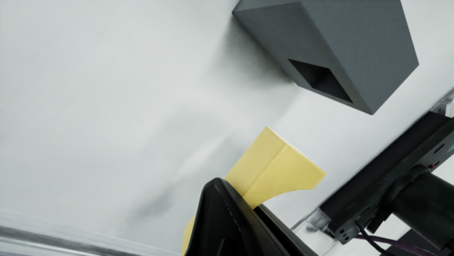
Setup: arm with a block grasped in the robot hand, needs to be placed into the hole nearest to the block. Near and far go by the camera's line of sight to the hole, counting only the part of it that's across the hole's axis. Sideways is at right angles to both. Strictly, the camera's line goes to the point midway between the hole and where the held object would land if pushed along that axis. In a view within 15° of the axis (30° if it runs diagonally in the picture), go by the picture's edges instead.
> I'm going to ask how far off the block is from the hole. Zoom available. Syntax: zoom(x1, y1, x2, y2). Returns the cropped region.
zoom(224, 26, 454, 256)
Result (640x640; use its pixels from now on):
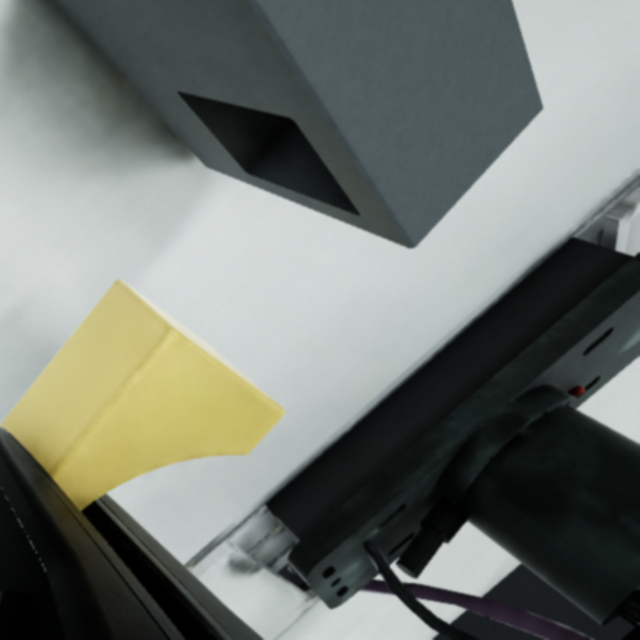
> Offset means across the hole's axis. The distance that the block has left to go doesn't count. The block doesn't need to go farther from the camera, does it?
Yes, it does.
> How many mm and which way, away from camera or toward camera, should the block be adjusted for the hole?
3 mm away from the camera.
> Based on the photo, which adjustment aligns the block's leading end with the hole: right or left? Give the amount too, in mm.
11 mm left
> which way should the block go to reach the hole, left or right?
left
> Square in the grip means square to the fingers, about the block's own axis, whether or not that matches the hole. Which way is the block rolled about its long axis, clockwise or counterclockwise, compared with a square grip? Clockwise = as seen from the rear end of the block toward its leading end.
counterclockwise
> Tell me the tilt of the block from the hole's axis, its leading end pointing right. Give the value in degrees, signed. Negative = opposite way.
0
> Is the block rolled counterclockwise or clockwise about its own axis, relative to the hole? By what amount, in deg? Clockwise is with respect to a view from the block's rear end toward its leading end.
17° counterclockwise
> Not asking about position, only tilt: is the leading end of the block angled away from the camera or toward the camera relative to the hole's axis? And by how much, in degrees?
1° toward
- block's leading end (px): [195, 338]
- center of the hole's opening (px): [265, 151]
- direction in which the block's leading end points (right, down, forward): [0.60, -0.78, -0.17]
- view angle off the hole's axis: 74°
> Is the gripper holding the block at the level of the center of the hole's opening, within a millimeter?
no
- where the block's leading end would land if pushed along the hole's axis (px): [328, 184]
